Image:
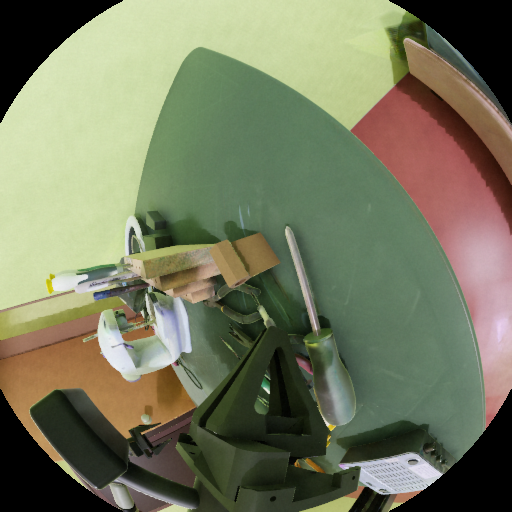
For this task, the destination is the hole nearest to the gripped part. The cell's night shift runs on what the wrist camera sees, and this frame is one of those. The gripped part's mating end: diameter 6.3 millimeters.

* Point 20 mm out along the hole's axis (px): [255, 306]
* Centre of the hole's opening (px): [240, 282]
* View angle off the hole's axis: 78 degrees
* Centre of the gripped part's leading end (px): [251, 292]
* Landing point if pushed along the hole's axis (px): [244, 281]
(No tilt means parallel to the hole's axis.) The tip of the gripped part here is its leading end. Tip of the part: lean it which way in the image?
Left
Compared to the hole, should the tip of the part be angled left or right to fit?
Left.
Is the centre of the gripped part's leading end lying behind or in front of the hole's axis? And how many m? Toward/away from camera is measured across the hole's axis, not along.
Can't tell exactly from this view: probably between 0.0070 m in front and 0.0070 m behind. A closer look or another angle would help.
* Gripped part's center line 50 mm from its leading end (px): [286, 352]
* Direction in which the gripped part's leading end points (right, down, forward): [-0.49, -0.82, 0.29]
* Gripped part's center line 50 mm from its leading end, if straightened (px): [288, 351]
